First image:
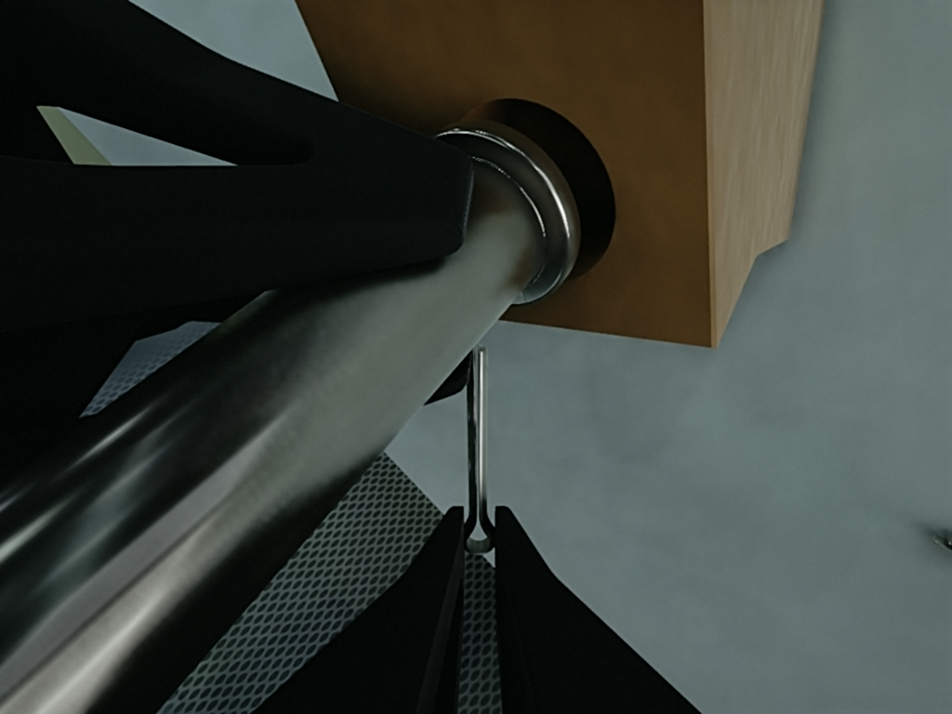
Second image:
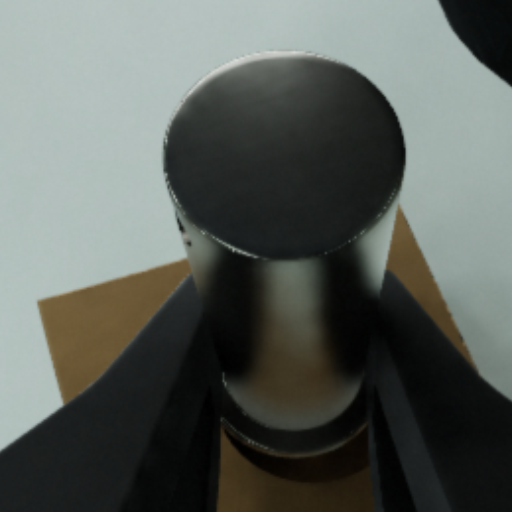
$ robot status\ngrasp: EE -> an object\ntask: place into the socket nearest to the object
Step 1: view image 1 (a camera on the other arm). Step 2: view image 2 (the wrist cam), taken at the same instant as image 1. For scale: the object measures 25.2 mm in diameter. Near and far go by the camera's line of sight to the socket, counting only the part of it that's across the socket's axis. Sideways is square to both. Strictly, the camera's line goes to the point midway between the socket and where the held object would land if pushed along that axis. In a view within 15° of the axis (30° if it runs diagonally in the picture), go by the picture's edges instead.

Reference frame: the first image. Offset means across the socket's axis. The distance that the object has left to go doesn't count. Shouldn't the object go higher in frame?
No
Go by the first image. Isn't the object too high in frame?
Yes
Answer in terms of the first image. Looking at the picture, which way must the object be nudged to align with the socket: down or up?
Down
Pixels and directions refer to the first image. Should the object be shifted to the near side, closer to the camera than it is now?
No
